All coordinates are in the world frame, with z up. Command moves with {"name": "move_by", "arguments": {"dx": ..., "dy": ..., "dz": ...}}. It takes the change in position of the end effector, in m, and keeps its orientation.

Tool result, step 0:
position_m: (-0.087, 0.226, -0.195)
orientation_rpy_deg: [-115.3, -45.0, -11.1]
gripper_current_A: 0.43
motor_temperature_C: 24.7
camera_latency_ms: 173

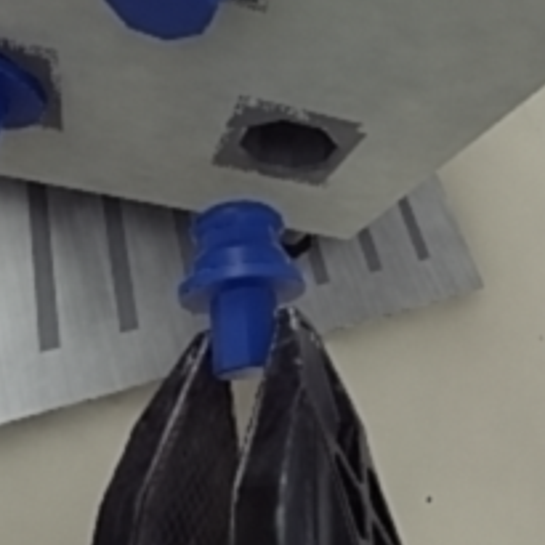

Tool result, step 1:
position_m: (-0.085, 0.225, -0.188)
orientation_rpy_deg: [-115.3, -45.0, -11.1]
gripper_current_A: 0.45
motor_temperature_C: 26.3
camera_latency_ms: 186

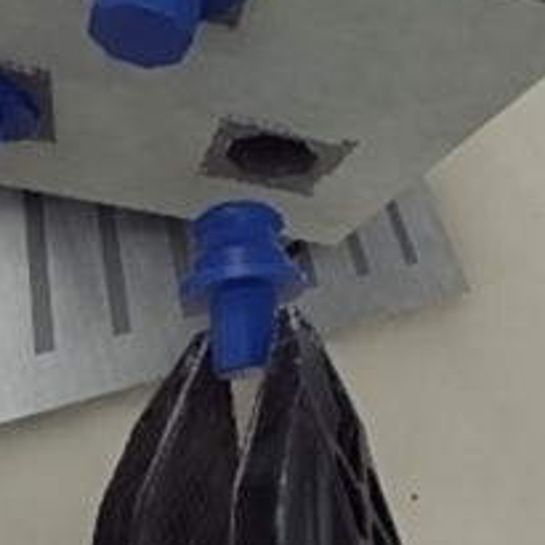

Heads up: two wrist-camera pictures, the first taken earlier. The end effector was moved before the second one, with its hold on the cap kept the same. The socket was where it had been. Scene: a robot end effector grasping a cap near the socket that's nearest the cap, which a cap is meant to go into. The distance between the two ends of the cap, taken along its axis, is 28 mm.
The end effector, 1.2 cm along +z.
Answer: {"name": "move_by", "arguments": {"dx": 0.000, "dy": 0.000, "dz": 0.012}}
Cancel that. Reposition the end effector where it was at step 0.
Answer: {"name": "move_by", "arguments": {"dx": -0.002, "dy": 0.001, "dz": -0.007}}
